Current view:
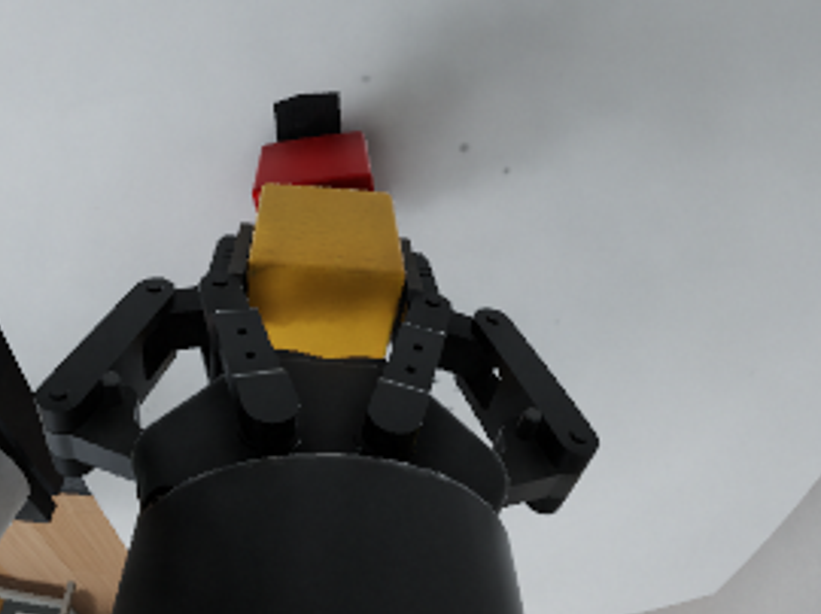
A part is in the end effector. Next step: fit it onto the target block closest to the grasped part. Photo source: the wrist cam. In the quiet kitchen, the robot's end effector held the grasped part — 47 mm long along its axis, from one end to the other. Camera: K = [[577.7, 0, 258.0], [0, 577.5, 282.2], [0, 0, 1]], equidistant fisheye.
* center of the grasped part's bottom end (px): (322, 238)
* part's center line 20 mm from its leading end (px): (321, 271)
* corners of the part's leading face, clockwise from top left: (262, 181), (392, 191), (374, 289), (260, 280)
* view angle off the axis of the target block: 32°
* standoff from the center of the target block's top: 7.7 mm
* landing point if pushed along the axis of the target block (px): (322, 227)
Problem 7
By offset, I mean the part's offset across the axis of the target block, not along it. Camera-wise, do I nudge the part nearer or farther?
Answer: farther
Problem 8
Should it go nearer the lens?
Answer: No
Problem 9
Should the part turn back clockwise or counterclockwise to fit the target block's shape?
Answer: counterclockwise
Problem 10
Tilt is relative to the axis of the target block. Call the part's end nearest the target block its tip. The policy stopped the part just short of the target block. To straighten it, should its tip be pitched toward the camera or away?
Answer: Its tip should be pitched away from the camera.
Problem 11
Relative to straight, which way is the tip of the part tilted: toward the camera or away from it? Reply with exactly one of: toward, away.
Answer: toward
